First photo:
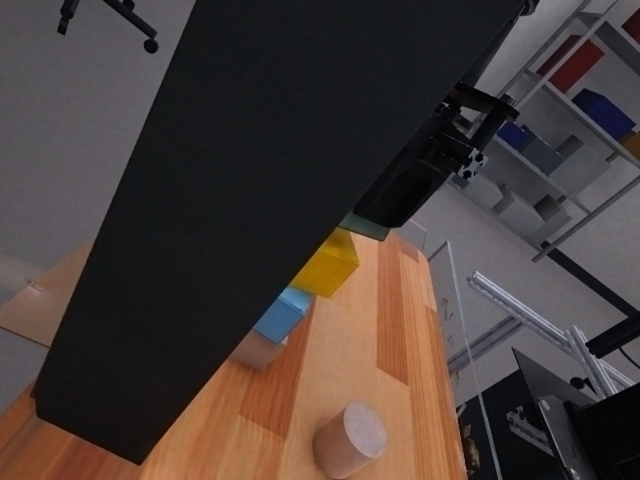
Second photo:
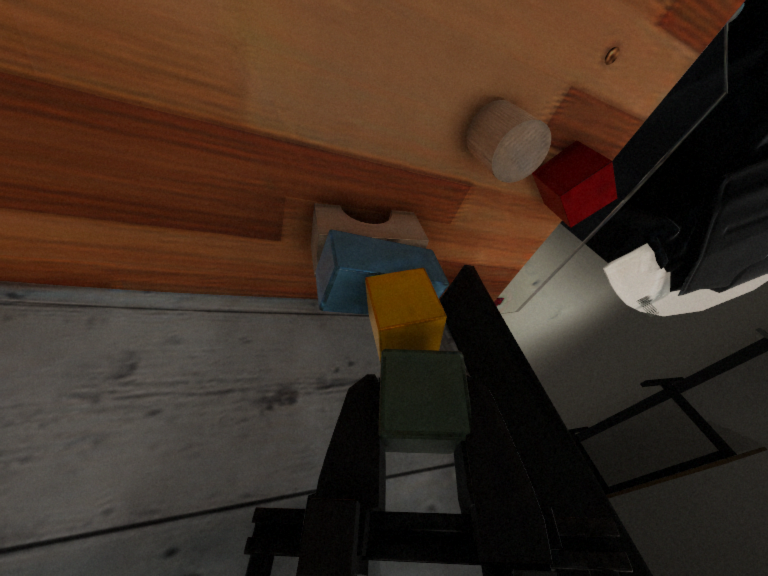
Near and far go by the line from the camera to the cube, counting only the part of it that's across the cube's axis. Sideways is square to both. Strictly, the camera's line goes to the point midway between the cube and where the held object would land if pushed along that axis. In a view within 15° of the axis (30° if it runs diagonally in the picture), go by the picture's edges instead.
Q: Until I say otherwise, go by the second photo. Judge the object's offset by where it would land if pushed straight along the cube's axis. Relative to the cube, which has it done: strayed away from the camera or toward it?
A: toward

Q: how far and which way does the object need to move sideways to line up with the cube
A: 1 mm right

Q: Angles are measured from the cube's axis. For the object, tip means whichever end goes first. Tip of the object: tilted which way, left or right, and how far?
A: 15° to the right

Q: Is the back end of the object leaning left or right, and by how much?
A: Left, 15°

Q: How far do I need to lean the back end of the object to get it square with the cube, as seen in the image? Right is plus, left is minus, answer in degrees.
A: 15°

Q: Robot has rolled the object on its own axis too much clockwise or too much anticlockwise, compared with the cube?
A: clockwise

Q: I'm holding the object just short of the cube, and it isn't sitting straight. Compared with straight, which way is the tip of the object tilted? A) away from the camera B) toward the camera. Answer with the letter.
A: B

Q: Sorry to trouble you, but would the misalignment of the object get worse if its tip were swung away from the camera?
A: No

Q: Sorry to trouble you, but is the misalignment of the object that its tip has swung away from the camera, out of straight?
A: No
